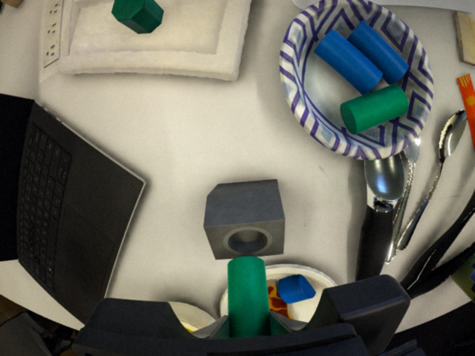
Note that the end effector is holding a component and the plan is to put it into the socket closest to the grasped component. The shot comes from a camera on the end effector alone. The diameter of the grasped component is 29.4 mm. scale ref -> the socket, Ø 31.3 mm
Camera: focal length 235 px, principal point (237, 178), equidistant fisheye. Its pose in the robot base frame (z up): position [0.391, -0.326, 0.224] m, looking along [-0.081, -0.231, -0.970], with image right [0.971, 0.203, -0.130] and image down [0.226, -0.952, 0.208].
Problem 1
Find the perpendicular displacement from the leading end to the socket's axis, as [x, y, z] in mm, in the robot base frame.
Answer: [0.1, 10.0, 4.6]
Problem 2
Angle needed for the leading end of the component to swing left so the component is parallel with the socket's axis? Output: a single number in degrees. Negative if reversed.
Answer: -1
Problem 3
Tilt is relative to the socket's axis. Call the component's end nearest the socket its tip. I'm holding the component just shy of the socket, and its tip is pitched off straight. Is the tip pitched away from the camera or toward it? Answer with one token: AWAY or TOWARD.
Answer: TOWARD
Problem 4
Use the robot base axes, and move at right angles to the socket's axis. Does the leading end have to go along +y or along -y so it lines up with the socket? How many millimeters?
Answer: 10.0 mm +y
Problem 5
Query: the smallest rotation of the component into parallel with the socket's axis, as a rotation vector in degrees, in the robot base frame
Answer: [-4, -2, 0]
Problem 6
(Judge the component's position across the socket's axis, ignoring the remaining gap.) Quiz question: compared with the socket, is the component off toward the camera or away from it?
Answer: Away from it
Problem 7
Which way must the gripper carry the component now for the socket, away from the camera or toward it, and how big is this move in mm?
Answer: Toward the camera, 10.8 mm.
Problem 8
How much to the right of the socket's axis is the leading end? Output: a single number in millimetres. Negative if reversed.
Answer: -2.2
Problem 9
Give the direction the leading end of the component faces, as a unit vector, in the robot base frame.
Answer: [-0.25, 0.48, -0.84]
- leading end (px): (246, 264)
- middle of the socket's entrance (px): (247, 242)
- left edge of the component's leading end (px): (227, 265)
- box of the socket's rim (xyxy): [227, 229, 267, 252]
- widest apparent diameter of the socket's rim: 40 px
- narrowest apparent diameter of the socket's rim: 23 px
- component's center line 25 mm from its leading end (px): (247, 294)
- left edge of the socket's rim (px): (227, 243)
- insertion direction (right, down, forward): [-0.01, -0.62, 0.78]
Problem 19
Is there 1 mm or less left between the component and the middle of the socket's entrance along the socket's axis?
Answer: no
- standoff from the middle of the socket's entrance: 13.9 mm
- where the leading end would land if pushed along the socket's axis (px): (245, 249)
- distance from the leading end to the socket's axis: 11.1 mm
